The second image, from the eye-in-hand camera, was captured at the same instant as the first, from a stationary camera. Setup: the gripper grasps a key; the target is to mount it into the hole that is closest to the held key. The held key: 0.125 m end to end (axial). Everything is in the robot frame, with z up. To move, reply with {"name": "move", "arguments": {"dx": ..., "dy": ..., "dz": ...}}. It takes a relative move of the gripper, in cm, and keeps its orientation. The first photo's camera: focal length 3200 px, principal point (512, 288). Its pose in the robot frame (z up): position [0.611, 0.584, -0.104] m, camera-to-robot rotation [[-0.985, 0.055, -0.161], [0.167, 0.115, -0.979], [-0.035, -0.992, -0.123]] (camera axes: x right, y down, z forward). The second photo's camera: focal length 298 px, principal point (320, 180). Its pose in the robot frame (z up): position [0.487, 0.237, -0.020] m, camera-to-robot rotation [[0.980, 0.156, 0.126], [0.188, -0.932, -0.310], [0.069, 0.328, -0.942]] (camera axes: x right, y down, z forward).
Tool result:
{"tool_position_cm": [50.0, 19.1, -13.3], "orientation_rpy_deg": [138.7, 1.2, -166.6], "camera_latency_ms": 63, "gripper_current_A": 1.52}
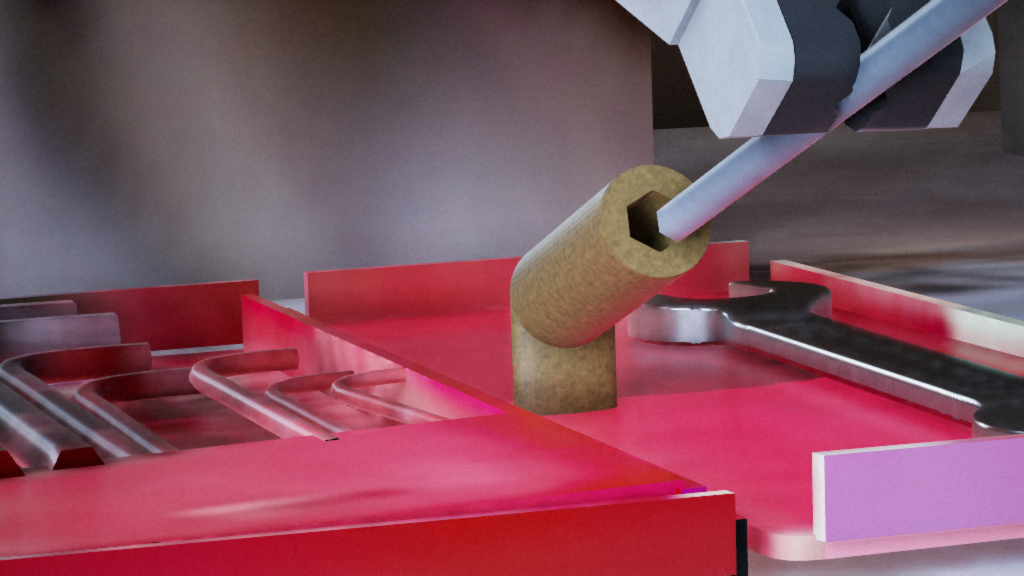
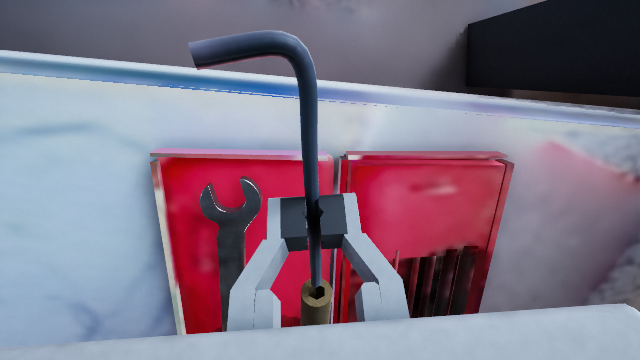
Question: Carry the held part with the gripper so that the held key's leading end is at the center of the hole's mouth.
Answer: {"name": "move", "arguments": {"dx": 0.1, "dy": -0.6, "dz": 0.0}}
